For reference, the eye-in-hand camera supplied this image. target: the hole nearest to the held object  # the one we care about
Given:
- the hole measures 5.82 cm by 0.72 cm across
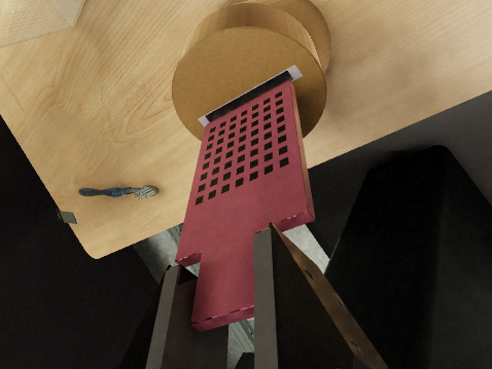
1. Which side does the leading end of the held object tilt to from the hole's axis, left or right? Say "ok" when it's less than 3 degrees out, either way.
ok

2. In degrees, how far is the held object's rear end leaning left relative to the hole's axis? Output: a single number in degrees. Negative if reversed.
1

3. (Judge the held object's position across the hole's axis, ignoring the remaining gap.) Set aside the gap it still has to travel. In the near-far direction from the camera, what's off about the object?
It's too near the camera.

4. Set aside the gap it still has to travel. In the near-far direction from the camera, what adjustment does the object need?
Move it farther from the camera.
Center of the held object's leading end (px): (247, 105)
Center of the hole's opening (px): (247, 98)
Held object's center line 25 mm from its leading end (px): (245, 133)
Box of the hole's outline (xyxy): [204, 70, 294, 124]
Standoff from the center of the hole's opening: 10.3 mm
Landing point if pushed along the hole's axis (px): (247, 94)
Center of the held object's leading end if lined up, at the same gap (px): (246, 108)
